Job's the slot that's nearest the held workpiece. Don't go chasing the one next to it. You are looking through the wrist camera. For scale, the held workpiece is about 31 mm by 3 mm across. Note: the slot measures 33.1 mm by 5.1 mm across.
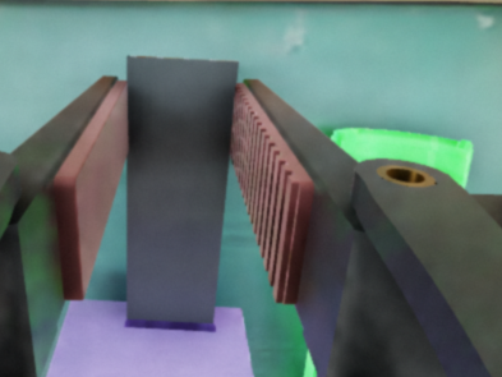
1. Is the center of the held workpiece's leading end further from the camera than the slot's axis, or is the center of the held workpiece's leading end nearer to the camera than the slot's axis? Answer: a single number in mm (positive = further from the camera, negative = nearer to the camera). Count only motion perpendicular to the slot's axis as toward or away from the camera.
0

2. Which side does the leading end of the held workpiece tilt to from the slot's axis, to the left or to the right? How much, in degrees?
1 degree right

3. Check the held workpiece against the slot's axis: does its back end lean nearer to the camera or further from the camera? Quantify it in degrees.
2 degrees further

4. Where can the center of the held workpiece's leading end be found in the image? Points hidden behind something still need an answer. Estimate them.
[170, 318]

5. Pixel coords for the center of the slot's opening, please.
[170, 324]

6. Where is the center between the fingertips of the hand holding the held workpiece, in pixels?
[179, 118]

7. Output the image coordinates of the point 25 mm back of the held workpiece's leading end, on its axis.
[173, 260]

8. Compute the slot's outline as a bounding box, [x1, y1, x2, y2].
[124, 316, 215, 331]

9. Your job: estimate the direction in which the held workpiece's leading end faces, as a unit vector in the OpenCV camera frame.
[-0.04, 0.92, 0.38]

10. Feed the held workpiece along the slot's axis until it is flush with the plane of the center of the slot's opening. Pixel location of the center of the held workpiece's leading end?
[169, 324]

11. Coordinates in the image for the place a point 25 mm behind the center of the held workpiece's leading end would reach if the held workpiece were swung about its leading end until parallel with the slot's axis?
[174, 262]

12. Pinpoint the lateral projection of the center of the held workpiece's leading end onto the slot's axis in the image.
[170, 318]

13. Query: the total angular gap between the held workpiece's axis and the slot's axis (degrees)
3
